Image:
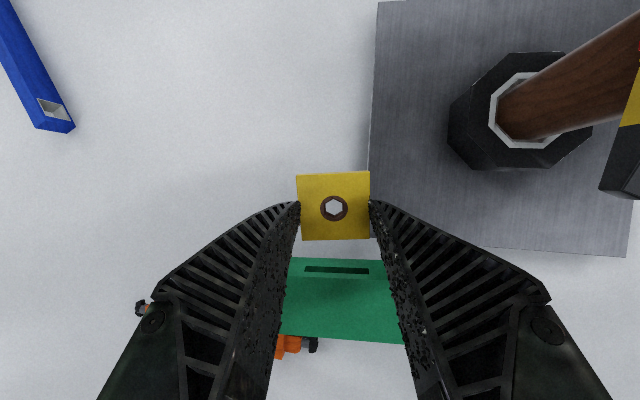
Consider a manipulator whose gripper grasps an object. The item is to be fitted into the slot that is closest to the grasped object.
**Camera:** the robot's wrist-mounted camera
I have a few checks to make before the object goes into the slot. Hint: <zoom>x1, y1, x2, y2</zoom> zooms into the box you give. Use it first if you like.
<zoom>290, 150, 450, 310</zoom>
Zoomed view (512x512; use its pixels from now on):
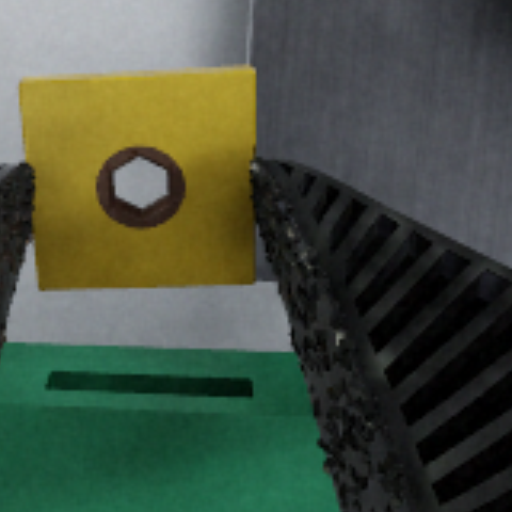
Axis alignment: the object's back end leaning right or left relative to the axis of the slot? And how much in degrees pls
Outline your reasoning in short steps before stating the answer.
Leading end at (145,282)
20 mm back along its center line: (138,137)
If it were straight, that would be at (139,140)
The difference has a component of 0.7 px left
At about 8.23 px/mm, that's 0.7 / 8.23 = 0.1 mm
Its back end leans asin(0.1 / 20) = 0° that way
Answer: 0 degrees
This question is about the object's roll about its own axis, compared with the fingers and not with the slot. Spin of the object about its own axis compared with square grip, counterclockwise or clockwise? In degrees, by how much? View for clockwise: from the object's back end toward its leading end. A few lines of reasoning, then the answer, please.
Across its leading end, its midline runs from (39,285) to (253,279)
Square in the fingers, that would run from (39,285) to (253,280)
So it's rolled about 1° counterclockwise
Answer: counterclockwise, 1 degree
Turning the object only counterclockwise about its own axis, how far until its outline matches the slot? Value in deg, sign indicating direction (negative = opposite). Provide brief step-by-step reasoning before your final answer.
Across its leading end, its midline runs from (39,285) to (253,279)
Matched to the slot, that would run from (40,281) to (254,284)
So it's rolled about 5° counterclockwise
Answer: -5
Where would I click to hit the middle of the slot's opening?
(147,384)
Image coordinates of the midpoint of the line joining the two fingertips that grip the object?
(139,155)
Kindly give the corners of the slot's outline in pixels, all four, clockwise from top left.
(50,370), (251,378), (253,398), (44,389)
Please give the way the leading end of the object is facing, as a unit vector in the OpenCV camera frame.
[0.06, 0.94, 0.33]
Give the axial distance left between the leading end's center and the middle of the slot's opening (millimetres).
16.6 mm
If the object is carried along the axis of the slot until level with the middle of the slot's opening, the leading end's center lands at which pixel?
(149,384)
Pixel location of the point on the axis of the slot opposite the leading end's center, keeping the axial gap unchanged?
(143,282)
